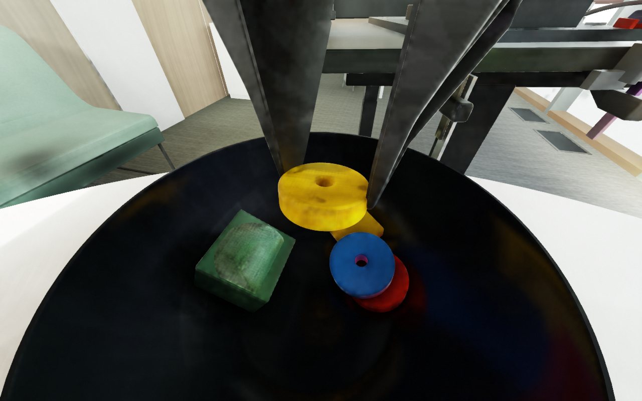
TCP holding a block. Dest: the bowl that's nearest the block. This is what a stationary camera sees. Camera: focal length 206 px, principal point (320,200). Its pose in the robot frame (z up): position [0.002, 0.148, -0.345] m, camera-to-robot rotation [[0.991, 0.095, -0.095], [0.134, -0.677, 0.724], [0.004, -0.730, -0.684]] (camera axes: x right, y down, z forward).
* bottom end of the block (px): (323,202)
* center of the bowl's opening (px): (314,225)
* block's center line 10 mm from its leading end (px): (324,182)
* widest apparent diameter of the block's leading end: 87 px
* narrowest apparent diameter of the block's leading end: 52 px
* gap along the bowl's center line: 4 mm
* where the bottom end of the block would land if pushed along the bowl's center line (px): (323,208)
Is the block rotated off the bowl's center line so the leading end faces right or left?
left
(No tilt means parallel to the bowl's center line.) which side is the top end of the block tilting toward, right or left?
right
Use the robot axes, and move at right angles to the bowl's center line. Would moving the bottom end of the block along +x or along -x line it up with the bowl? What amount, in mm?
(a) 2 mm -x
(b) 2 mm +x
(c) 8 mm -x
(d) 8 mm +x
a
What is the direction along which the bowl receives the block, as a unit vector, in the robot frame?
[0.00, 0.00, -1.00]
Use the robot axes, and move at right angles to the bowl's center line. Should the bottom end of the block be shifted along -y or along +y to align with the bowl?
-y
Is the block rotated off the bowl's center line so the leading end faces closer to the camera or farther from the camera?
closer
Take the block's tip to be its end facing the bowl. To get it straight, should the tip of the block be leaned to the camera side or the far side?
Lean it 8° to the far side.
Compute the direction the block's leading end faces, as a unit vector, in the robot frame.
[-0.03, -0.14, -0.99]
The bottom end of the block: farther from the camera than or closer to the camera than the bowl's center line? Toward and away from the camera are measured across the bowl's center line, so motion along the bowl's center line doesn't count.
farther
